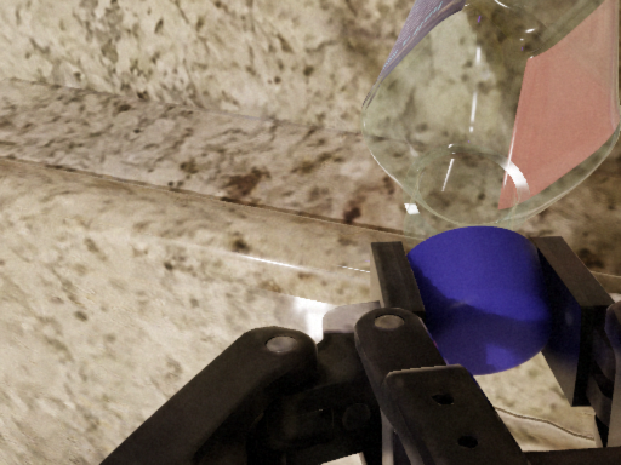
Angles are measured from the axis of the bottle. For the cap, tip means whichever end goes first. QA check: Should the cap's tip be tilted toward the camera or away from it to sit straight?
The tip should be tilted 8° away from the camera.
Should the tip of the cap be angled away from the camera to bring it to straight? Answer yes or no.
yes
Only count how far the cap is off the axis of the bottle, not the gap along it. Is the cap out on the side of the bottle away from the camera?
No
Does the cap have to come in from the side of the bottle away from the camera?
No
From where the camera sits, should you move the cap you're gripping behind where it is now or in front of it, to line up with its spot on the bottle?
Behind
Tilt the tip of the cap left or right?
Right
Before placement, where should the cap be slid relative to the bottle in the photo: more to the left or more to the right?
It should be slid more to the left.
